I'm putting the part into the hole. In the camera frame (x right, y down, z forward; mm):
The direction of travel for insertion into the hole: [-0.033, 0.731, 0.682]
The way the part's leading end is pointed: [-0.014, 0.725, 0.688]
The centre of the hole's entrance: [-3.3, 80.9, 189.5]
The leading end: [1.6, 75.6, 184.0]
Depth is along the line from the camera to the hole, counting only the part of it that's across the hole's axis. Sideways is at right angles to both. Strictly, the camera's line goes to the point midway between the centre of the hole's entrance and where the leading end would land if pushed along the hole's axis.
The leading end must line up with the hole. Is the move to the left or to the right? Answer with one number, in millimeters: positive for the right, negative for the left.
-5
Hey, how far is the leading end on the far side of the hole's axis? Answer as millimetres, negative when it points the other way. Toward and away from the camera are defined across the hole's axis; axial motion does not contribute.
0
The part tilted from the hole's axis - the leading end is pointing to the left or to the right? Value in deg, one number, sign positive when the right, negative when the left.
1.0
